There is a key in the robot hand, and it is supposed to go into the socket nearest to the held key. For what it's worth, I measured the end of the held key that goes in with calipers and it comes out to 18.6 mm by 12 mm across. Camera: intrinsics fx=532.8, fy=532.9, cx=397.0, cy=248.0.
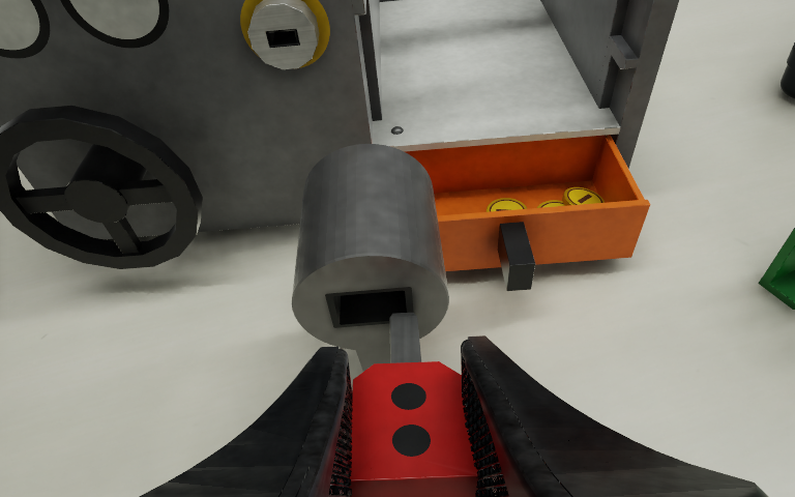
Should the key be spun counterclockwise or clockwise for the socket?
Counterclockwise
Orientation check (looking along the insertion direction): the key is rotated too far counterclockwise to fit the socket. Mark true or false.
False
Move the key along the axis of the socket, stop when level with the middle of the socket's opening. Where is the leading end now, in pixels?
(402, 309)
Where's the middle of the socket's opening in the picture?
(371, 308)
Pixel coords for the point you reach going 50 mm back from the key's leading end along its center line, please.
(411, 462)
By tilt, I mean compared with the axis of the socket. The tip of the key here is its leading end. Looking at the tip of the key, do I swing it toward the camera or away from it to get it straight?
Toward
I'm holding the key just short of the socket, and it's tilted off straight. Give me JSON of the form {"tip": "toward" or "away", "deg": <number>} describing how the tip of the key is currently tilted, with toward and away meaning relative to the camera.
{"tip": "away", "deg": 14.6}
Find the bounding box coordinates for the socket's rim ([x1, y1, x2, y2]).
[332, 290, 407, 324]
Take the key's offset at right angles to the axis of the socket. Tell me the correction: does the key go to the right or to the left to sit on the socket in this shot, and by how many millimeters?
To the left, 9.2 millimeters
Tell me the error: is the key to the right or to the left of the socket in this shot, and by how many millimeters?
To the right, 9.2 millimeters
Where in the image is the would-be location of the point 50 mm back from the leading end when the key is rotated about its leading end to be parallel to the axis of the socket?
(415, 491)
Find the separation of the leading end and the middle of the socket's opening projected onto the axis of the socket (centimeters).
0.15 cm
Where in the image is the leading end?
(403, 313)
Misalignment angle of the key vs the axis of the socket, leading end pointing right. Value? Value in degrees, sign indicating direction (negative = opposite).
1.0
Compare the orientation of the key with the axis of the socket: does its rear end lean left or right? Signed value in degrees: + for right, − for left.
-1.0
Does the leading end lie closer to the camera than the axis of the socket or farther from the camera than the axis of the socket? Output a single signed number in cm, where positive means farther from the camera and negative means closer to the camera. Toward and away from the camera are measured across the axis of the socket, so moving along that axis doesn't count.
0.15
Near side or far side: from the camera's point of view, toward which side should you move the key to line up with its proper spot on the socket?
Near side
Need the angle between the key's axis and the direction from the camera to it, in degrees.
38.9°
